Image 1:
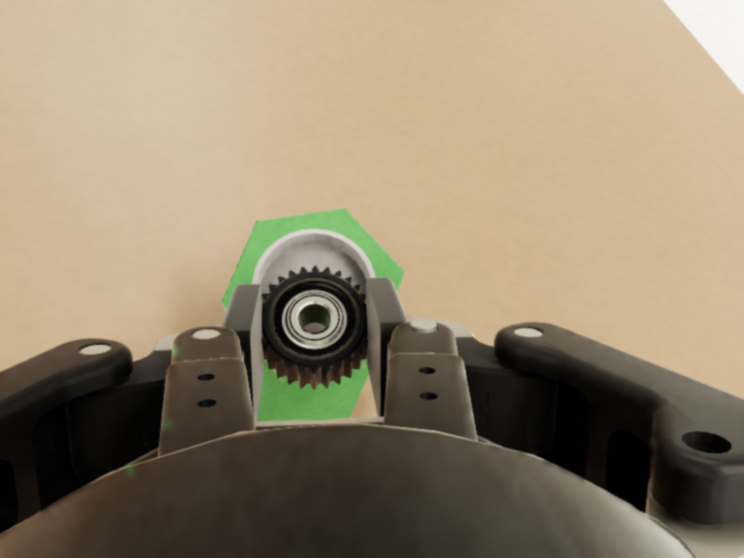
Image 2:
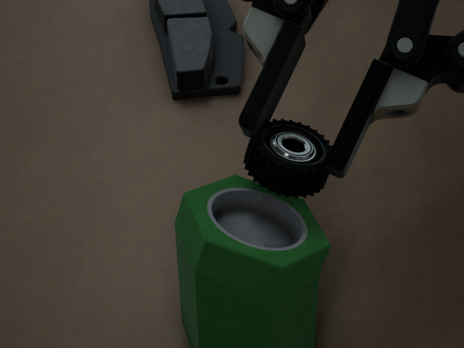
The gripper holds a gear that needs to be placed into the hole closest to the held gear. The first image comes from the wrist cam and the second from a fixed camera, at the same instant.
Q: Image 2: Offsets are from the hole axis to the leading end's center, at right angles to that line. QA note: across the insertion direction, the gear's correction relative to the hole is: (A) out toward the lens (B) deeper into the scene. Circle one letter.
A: A
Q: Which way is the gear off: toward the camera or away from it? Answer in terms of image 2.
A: Away from the camera, 17 mm.
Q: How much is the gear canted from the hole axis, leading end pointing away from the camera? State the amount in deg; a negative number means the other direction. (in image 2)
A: +7
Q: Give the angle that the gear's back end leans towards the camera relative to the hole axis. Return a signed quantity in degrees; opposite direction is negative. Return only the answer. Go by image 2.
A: +7
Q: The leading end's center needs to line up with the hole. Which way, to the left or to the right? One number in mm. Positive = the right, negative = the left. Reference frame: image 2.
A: -3
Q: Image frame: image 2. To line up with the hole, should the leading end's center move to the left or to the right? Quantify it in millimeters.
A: 3 mm left
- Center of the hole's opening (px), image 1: [314, 285]
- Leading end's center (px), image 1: [314, 337]
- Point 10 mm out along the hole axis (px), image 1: [315, 272]
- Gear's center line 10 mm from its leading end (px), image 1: [314, 320]
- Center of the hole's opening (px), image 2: [257, 218]
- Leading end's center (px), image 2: [284, 172]
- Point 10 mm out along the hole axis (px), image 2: [266, 193]
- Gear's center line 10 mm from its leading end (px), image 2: [292, 148]
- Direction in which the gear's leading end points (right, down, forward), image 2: [-0.24, 0.76, 0.60]
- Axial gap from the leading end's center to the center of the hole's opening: 10 mm
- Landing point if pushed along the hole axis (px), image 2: [275, 195]
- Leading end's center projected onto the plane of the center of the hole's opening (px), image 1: [314, 347]
